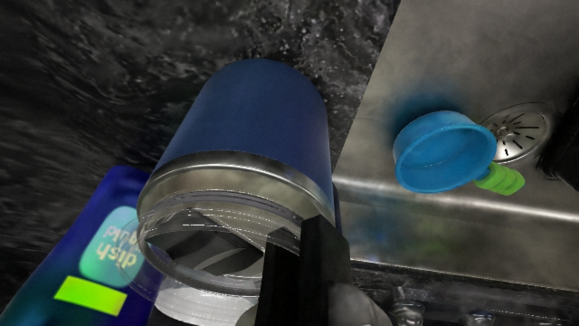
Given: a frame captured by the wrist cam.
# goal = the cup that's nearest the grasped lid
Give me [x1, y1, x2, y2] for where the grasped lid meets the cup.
[60, 6, 380, 326]
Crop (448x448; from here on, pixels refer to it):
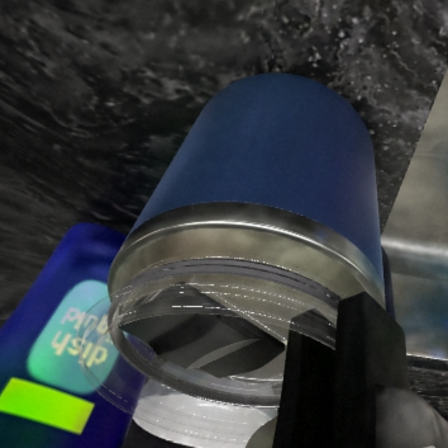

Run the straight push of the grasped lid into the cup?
No. Move the grasped lid 3.6 mm toward the viewer. Then slide it straight in.

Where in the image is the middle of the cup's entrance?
(248, 322)

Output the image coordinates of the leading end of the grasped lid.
(244, 335)

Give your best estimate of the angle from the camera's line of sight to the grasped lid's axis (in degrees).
60

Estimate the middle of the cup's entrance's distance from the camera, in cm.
13.4 cm

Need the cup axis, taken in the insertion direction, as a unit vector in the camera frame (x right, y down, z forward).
[0.05, -0.67, 0.74]

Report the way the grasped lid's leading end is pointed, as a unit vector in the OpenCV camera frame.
[0.05, -0.67, 0.74]

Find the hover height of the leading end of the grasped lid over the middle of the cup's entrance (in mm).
2.8

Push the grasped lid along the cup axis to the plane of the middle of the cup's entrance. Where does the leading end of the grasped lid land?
(246, 327)
